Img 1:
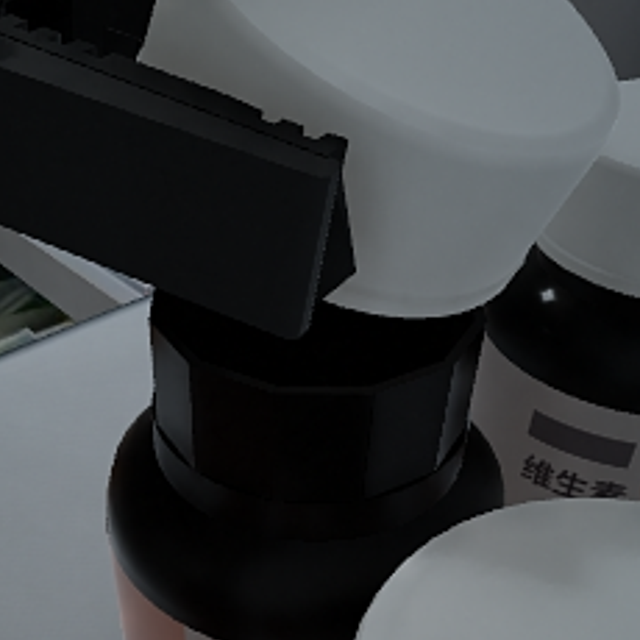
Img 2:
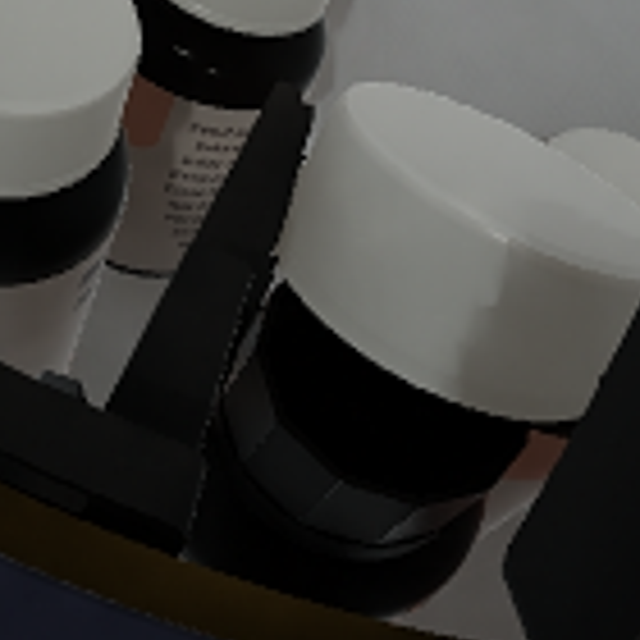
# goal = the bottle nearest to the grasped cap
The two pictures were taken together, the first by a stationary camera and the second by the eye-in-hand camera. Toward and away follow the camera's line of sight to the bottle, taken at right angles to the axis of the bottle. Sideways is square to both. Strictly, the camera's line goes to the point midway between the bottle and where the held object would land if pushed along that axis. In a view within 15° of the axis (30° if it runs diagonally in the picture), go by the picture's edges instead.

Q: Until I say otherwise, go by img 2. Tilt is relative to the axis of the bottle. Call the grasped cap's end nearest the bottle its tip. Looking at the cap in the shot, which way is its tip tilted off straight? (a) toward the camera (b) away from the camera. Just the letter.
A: a
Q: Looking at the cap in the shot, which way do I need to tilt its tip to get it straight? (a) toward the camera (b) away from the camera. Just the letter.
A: b
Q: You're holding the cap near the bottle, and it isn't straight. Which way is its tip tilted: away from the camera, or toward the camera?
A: toward
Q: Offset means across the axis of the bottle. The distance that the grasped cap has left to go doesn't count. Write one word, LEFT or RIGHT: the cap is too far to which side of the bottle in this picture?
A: LEFT
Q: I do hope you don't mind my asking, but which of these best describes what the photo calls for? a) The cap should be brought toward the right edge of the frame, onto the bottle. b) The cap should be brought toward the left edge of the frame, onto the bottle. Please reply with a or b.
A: a
